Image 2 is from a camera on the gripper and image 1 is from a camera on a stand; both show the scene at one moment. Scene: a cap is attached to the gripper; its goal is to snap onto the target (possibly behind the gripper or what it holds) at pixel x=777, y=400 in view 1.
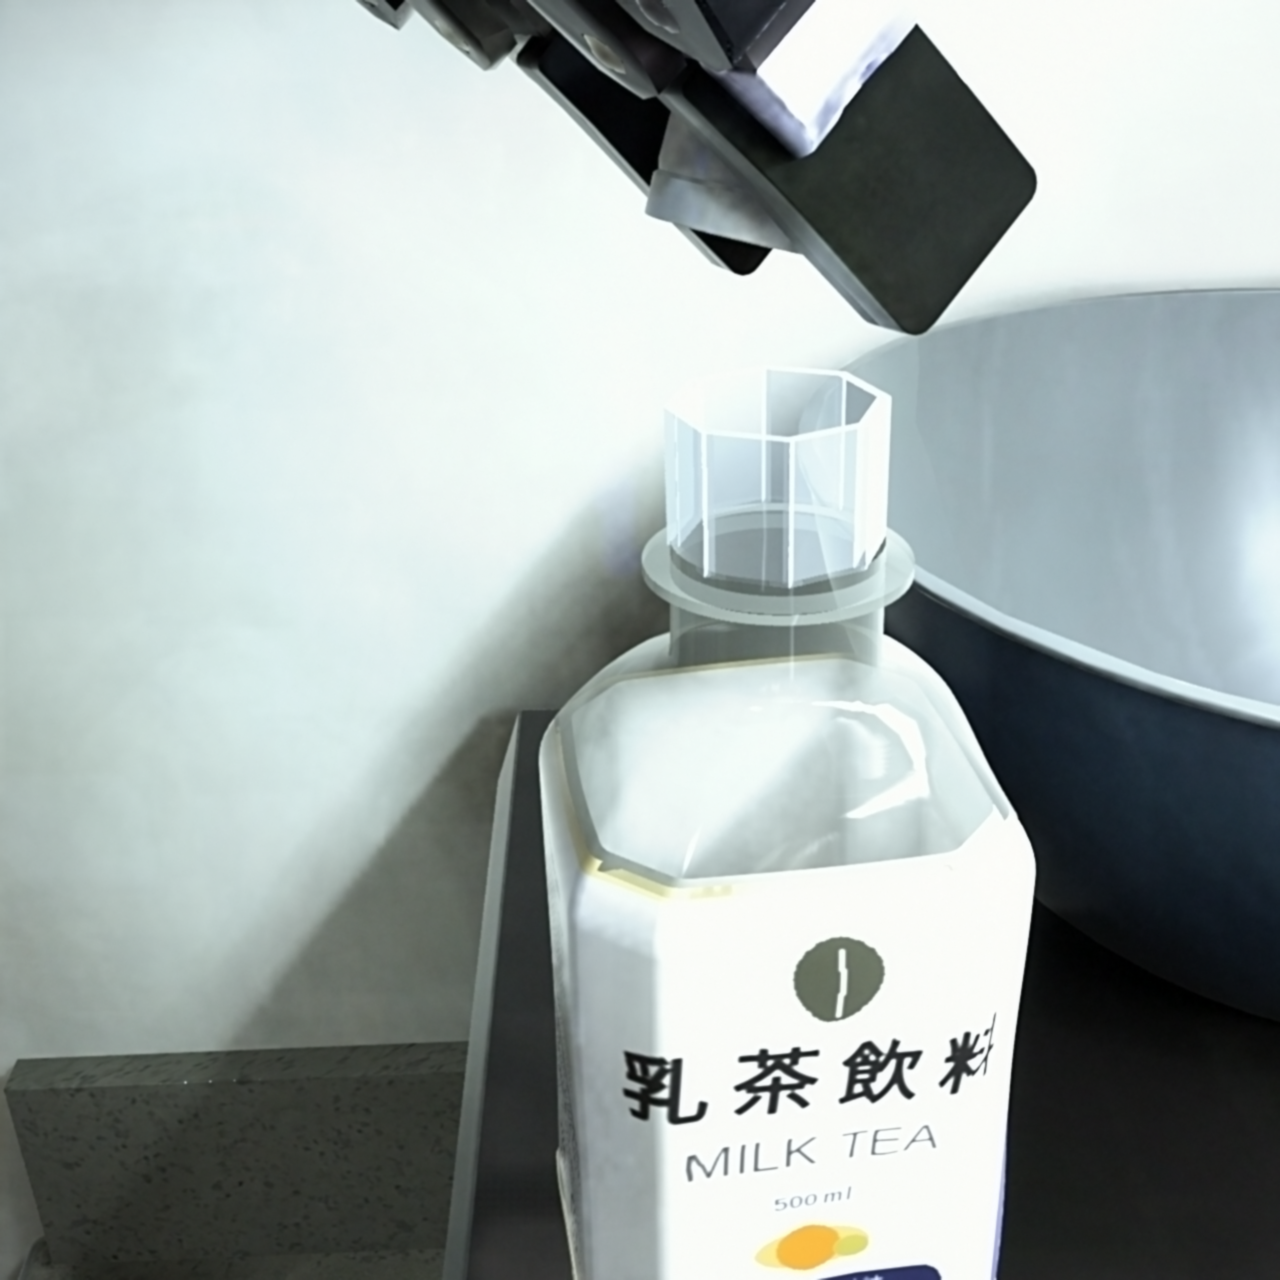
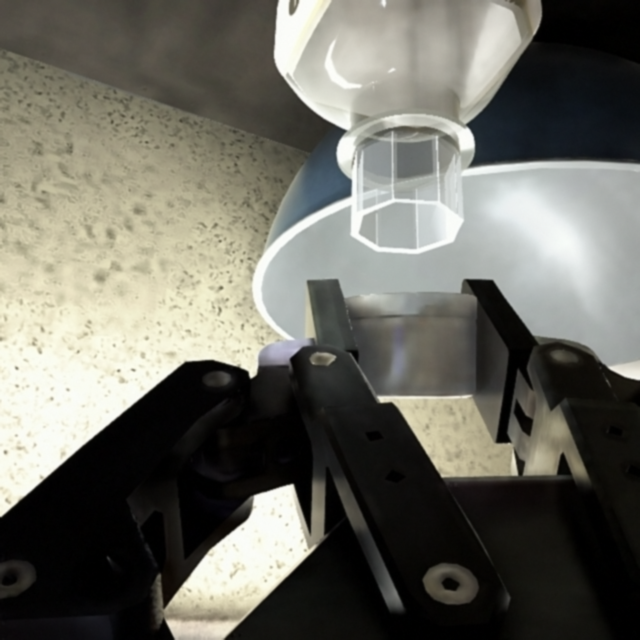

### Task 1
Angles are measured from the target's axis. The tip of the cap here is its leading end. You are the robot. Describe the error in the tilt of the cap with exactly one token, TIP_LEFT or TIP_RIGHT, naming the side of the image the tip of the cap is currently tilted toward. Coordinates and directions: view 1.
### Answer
TIP_LEFT

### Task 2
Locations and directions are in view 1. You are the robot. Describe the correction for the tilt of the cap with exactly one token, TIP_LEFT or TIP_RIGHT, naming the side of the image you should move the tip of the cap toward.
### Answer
TIP_RIGHT

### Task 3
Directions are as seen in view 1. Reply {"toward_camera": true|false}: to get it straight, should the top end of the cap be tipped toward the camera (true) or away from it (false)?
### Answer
{"toward_camera": true}

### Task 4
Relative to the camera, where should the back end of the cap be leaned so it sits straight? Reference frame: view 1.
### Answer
Toward the camera

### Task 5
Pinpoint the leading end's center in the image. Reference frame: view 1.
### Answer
(782, 245)

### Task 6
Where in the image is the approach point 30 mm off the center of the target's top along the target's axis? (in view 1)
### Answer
(781, 135)

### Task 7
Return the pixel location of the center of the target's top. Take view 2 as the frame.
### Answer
(405, 227)

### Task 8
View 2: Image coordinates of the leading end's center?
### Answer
(405, 299)

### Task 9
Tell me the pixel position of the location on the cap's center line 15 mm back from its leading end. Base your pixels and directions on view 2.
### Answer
(406, 367)

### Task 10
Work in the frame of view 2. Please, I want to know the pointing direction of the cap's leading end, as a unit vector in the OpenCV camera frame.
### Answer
[-0.01, -1.00, 0.08]

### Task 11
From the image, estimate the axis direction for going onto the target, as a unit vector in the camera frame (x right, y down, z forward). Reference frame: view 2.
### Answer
[0.03, -0.93, 0.37]

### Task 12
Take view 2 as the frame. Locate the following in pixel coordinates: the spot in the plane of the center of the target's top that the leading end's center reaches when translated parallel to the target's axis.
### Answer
(404, 228)

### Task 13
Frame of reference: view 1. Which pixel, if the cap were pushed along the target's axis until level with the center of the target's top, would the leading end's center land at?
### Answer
(780, 401)
